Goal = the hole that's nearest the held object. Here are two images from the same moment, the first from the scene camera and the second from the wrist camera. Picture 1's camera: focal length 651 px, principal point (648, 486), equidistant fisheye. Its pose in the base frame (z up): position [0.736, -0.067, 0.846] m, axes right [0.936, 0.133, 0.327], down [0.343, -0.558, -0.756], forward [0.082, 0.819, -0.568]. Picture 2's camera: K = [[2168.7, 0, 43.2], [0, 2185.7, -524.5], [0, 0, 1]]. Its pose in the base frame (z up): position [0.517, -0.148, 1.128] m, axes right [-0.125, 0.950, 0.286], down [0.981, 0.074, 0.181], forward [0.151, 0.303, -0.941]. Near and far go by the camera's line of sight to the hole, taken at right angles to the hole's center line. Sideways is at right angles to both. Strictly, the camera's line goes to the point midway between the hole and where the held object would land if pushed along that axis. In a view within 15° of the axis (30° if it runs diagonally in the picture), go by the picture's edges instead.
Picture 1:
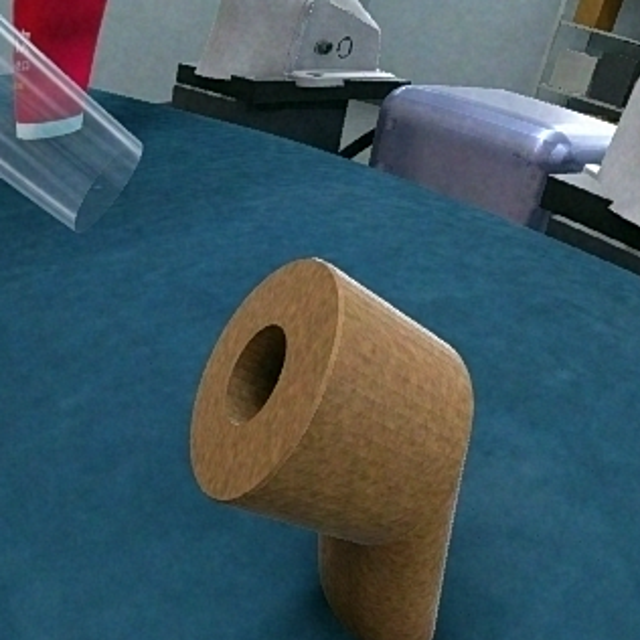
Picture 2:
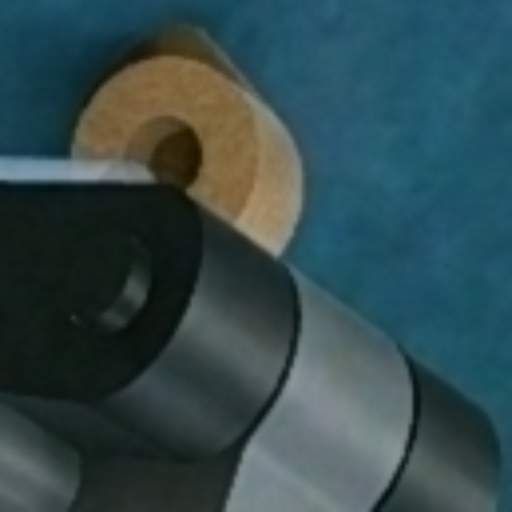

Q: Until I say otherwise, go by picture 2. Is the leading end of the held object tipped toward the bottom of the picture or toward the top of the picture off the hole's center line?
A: up
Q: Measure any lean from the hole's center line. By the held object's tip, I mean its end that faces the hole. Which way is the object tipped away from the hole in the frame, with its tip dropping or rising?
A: rising
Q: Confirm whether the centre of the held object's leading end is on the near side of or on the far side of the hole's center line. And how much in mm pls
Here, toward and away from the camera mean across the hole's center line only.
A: 11 mm to the near side
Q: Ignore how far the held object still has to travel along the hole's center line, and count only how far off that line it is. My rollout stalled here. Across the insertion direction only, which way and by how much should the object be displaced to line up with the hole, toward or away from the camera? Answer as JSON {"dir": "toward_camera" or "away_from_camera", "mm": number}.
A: {"dir": "away_from_camera", "mm": 11}
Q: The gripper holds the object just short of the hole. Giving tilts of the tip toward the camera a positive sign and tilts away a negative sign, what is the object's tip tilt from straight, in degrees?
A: -5°
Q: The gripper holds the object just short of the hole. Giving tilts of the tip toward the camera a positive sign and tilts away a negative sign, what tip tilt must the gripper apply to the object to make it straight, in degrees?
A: +5°
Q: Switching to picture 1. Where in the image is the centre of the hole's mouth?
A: (254, 373)
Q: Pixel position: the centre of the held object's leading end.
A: (106, 186)
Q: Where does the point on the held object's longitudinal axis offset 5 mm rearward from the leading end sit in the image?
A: (73, 159)
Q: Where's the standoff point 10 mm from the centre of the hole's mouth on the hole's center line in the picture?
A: (195, 344)
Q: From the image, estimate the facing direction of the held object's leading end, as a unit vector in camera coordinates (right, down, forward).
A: [0.21, 0.27, 0.94]
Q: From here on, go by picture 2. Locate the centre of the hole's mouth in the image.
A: (163, 157)
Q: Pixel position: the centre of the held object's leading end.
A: (126, 196)
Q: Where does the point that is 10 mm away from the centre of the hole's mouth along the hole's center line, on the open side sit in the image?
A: (144, 144)
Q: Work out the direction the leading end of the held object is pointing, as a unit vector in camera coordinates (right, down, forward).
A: [0.38, 0.29, 0.88]
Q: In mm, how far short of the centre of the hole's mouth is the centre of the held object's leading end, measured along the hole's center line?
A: 32 mm
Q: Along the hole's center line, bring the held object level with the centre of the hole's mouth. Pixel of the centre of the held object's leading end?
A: (189, 232)
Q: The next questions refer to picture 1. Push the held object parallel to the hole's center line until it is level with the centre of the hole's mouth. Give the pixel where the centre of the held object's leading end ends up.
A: (318, 315)
